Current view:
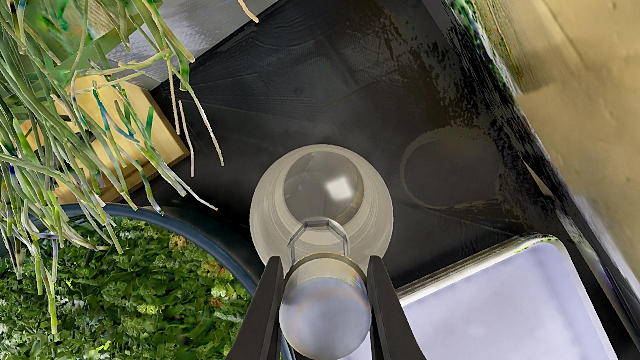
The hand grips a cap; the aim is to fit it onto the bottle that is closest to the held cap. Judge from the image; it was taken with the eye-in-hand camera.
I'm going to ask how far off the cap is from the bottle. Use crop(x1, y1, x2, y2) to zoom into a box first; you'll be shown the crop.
crop(260, 180, 440, 360)
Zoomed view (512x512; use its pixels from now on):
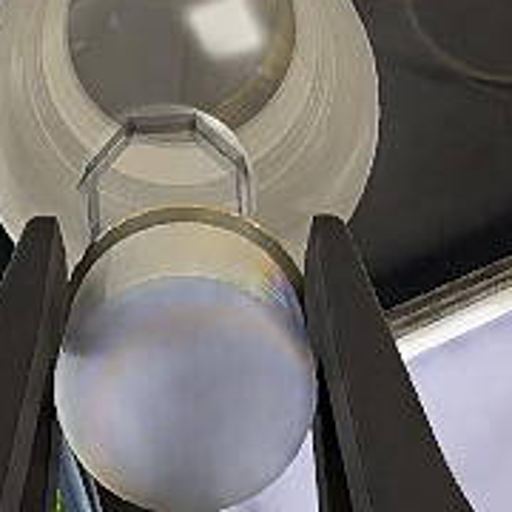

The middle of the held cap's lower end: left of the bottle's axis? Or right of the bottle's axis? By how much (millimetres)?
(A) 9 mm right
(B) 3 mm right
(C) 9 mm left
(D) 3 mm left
B

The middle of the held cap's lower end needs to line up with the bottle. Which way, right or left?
Left

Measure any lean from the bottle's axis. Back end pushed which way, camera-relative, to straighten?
Toward the camera.

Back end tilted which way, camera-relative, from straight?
Away from the camera.

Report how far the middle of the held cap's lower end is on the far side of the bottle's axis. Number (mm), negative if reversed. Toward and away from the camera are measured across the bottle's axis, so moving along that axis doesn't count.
11

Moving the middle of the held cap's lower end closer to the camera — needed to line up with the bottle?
Yes

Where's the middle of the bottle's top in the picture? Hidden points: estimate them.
(165, 219)

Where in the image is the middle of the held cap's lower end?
(186, 324)

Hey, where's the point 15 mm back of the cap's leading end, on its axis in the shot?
(185, 384)

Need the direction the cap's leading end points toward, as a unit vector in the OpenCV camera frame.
[0.02, -0.13, 0.99]

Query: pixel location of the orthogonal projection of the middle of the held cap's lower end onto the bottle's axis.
(163, 238)

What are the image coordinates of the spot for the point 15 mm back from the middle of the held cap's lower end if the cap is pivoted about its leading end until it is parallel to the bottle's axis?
(186, 375)
